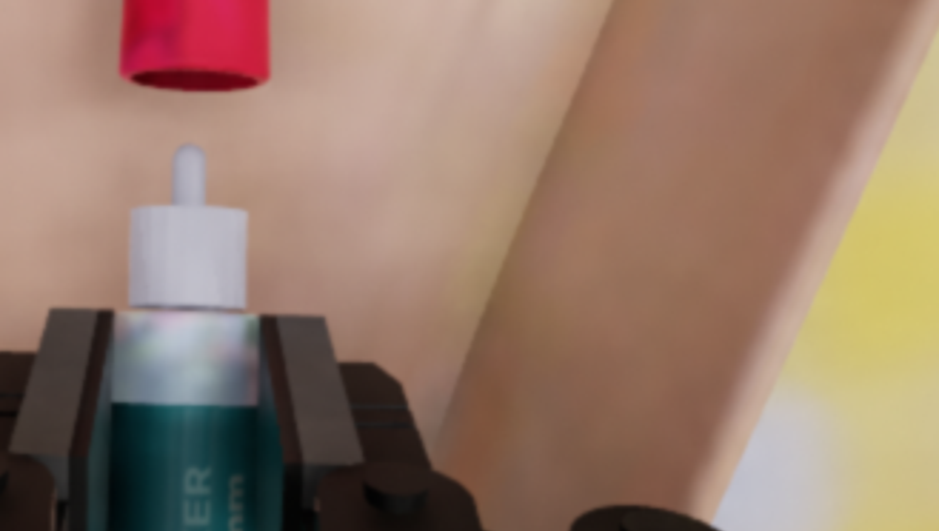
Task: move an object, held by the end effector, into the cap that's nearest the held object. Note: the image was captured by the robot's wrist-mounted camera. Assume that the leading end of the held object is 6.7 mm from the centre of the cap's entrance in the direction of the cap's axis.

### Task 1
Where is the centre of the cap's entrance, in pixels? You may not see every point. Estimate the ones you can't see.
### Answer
[193, 79]

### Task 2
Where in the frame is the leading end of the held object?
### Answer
[189, 143]

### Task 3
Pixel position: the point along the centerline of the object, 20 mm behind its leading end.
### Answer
[186, 332]

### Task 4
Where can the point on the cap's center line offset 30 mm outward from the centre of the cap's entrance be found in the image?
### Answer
[187, 364]

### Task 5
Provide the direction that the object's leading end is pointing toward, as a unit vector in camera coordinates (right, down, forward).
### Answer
[0.02, -0.99, 0.15]

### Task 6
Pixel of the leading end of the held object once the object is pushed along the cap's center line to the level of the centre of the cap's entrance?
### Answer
[191, 82]

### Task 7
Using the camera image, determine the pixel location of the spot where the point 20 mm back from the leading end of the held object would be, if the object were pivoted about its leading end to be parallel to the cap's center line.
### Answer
[185, 332]

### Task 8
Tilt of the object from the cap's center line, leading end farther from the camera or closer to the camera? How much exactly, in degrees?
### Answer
1° farther

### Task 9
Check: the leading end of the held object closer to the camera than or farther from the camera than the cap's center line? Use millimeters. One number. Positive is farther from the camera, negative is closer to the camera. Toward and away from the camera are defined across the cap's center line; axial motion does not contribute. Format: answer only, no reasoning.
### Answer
1.7

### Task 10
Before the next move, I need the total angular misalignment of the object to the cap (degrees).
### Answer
1
